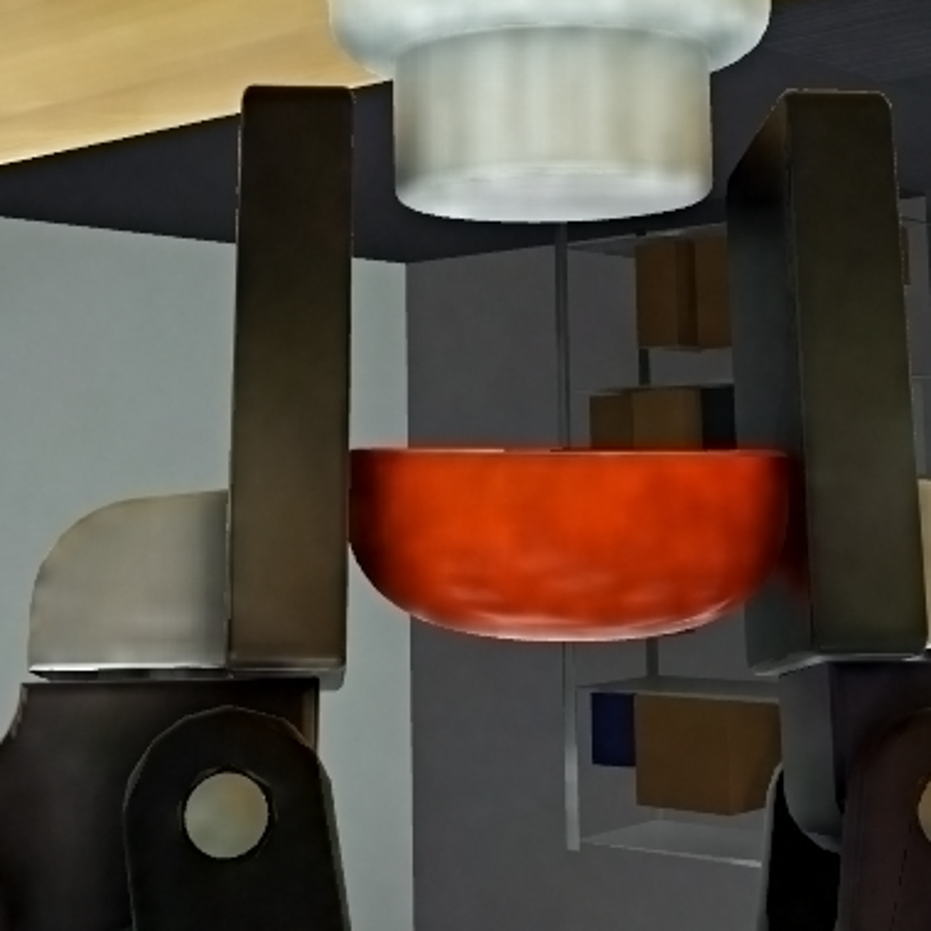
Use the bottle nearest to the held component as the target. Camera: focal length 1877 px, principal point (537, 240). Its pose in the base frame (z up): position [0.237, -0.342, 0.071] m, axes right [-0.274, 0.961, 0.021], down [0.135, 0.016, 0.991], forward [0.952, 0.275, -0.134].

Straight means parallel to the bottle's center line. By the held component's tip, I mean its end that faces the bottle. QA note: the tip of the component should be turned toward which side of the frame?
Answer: Left

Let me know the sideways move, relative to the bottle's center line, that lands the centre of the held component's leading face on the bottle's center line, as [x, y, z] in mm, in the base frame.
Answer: [2.8, 0.4, 0.0]

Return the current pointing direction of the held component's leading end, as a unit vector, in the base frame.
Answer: [-0.04, 0.02, -1.00]

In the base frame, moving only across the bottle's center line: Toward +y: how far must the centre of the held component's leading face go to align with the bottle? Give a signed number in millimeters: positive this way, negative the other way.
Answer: 0.4

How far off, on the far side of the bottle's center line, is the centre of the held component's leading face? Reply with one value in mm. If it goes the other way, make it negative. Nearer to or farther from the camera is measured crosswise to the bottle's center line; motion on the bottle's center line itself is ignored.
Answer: -2.8

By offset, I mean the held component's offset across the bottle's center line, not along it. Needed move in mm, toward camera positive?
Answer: -2.8 mm

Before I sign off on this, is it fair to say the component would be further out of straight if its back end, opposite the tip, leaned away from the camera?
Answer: Yes

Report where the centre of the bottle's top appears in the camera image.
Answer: (554, 201)

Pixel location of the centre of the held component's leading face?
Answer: (566, 449)

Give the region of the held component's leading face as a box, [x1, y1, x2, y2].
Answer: [341, 447, 791, 451]

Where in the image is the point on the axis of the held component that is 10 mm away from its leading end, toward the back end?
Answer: (565, 602)

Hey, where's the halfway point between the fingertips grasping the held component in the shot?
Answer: (554, 150)

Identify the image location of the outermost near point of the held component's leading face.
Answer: (566, 451)

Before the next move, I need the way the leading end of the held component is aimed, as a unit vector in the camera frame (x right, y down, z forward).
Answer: [0.00, -0.99, 0.10]

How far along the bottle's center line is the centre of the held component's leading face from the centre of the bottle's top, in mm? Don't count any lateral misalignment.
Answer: 17.2 mm

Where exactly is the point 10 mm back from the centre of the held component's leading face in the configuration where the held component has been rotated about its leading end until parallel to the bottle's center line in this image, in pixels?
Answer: (569, 602)

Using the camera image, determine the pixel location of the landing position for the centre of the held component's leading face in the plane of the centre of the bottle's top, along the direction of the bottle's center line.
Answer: (560, 194)
